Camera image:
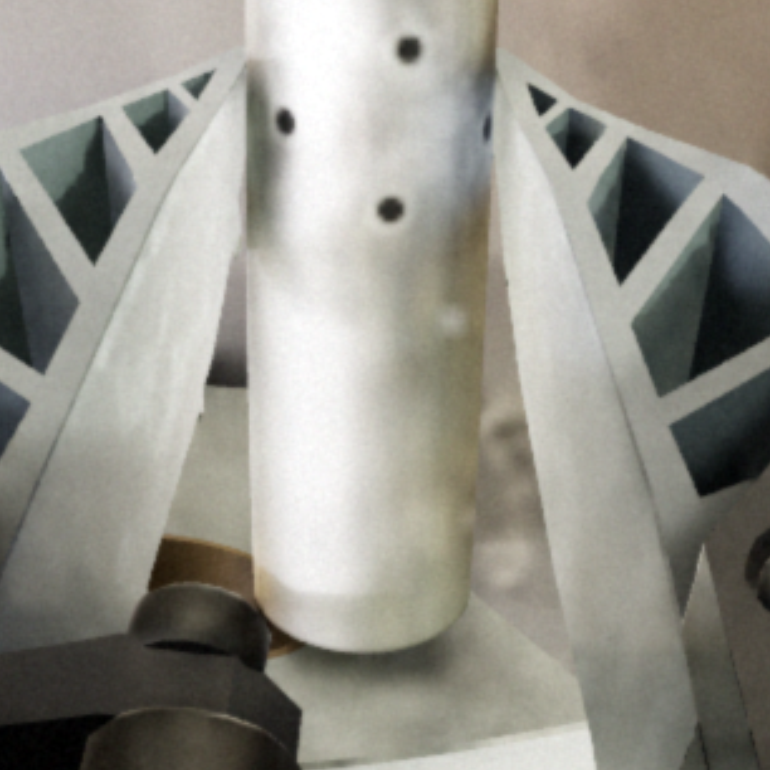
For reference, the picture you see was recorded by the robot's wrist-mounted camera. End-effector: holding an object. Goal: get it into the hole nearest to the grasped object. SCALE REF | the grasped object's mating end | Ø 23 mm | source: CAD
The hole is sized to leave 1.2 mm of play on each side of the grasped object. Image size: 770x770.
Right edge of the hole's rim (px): [310, 620]

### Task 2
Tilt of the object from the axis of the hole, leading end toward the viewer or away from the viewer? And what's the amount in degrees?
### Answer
Away, 12 degrees

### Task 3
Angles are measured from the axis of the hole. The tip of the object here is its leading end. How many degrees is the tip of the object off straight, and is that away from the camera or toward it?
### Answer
12°, away from the camera
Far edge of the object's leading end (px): [366, 530]

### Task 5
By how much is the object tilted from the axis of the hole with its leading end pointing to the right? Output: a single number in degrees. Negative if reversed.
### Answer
11
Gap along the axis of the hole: 0.0051 m
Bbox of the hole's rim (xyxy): [79, 538, 309, 654]
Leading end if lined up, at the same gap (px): [204, 554]

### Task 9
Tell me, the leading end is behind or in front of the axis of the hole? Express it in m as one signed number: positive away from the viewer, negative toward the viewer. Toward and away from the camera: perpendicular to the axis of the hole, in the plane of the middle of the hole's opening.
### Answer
0.0008
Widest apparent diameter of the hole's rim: 236 px
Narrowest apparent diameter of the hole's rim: 106 px
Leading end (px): [362, 588]
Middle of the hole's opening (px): [195, 592]
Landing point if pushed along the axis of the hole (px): [352, 626]
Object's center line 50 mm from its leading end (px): [368, 173]
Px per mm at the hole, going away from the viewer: 4.2
